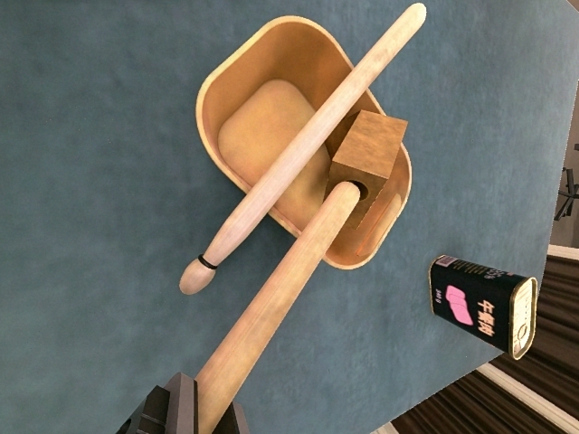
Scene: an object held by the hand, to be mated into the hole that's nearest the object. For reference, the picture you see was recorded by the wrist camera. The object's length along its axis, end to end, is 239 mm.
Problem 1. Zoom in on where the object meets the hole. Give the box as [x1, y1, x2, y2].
[290, 140, 430, 280]
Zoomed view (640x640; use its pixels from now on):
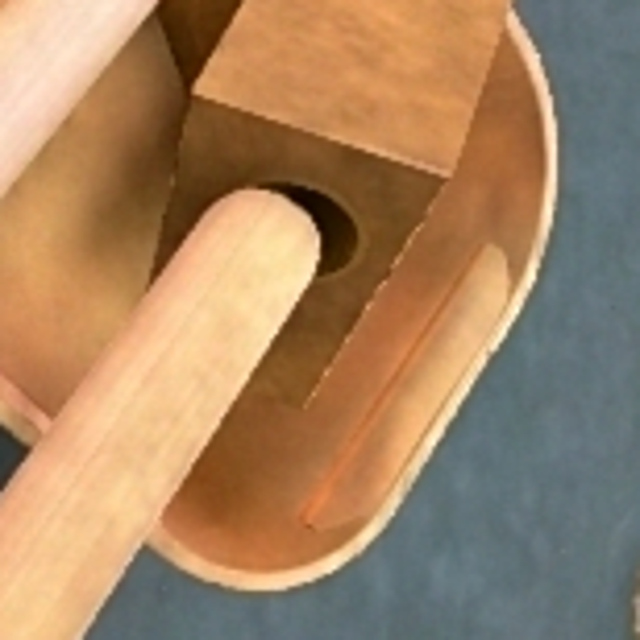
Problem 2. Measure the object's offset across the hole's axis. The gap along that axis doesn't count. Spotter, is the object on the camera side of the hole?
Yes
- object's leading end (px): [272, 224]
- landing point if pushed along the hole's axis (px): [279, 208]
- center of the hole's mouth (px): [290, 232]
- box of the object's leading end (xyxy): [223, 181, 324, 264]
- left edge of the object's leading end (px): [224, 201]
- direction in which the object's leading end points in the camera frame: [0.57, -0.70, 0.42]
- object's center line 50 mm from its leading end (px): [64, 527]
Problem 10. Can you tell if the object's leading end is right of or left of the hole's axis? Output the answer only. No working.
left
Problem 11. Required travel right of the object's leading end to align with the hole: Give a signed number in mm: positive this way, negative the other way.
+2.6
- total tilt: 7 degrees
